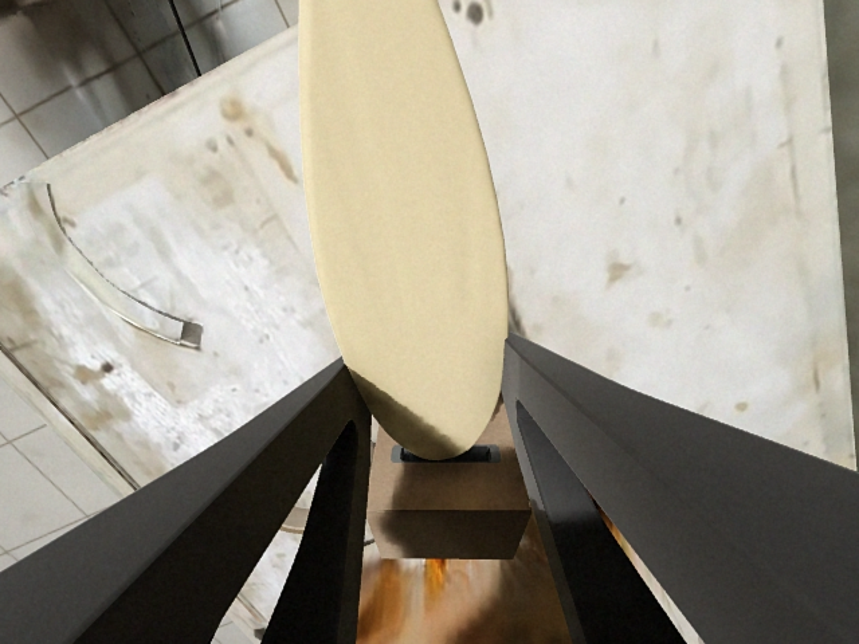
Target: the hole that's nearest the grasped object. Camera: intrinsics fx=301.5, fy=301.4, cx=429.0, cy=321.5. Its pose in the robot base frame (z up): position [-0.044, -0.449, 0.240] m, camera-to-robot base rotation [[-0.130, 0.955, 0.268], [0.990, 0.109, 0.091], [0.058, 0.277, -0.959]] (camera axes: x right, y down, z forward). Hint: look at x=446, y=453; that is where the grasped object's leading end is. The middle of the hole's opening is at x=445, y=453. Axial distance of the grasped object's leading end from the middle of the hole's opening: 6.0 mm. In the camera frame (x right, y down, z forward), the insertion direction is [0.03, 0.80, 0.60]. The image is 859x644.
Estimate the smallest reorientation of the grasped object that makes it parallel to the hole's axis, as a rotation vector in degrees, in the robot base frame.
[-1, -7, -5]
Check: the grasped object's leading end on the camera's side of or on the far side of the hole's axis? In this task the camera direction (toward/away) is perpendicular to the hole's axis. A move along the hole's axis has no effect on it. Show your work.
Leading end at x=446, y=453, hole at x=445, y=453
Gap along the axis ≈ 6.0 mm
Pushed straight in, it lands at x=446, y=463
Its miss has a component of 10.4 px towards the camera
Scale that way ≈ 2.92 px/mm
Offset = 10.4 / 2.92 = 3.6 mm
So: Camera's side
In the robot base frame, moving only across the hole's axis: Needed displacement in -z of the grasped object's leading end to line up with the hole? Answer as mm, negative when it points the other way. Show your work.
Move right ≈ -0.2 mm, along [-0.14, 0.98, 0.11]
Move away from the camera ≈ 3.5 mm, along [-0.36, 0.05, -0.93]
z: -0.2 × 0.11 + 3.5 × -0.93 = -3.3 mm
So: 3.3
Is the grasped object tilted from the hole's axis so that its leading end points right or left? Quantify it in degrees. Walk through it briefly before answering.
Leading end at x=446, y=453
50 mm back along its center line: x=427, y=347
If it were straight, that would be at x=446, y=326
The difference has a component of 18.4 px left
At about 4.85 px/mm, that's 18.4 / 4.85 = 3.8 mm
Its tail end leans asin(3.8 / 50) = 4° that way, so its leading end points right
So: 4 degrees right
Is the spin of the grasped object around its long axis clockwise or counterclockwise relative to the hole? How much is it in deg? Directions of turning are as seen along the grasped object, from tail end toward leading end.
9 degrees counterclockwise
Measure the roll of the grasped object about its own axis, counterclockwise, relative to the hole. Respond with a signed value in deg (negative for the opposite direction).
9
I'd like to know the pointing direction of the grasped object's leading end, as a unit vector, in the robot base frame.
[0.86, 0.25, -0.45]
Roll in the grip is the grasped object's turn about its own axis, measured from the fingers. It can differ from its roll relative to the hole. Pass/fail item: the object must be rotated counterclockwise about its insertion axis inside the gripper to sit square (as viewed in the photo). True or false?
False
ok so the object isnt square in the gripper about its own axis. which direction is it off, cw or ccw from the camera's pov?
ccw
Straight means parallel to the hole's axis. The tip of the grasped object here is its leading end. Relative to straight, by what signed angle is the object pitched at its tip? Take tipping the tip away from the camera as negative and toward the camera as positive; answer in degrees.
-7°
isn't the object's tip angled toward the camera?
no
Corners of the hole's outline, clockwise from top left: x=401, y=446, x=489, y=446, x=491, y=461, x=399, y=461
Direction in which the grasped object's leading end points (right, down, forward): [0.11, 0.72, 0.68]
